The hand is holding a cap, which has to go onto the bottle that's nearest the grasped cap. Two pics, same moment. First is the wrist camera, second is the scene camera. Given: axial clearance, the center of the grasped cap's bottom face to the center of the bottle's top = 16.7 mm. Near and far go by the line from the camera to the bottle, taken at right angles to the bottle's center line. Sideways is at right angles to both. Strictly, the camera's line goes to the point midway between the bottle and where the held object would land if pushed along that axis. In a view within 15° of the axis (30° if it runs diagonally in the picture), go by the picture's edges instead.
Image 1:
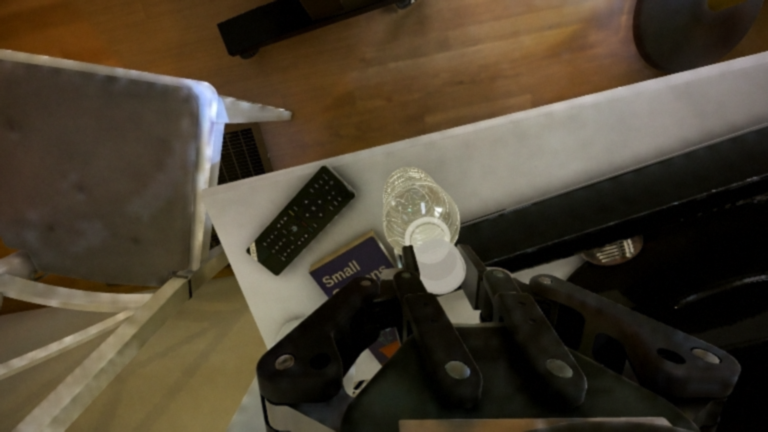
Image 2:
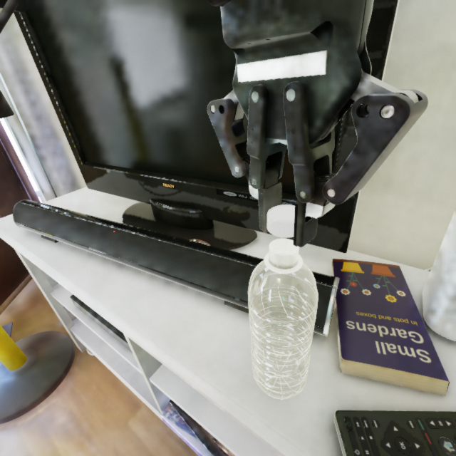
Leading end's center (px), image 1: (435, 261)
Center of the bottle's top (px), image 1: (430, 247)
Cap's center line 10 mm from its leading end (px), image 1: (439, 269)
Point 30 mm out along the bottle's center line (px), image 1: (439, 268)
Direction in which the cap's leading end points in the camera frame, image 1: [0.00, -0.28, 0.96]
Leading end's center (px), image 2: (285, 227)
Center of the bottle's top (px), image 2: (283, 246)
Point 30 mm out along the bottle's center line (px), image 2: (284, 213)
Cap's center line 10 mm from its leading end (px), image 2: (285, 216)
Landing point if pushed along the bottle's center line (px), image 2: (284, 244)
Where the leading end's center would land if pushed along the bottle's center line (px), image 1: (431, 250)
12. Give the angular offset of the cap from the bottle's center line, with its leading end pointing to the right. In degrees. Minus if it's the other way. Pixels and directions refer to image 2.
0
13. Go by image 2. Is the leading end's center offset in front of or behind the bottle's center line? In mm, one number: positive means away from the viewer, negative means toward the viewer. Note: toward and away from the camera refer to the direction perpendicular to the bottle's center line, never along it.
2.1
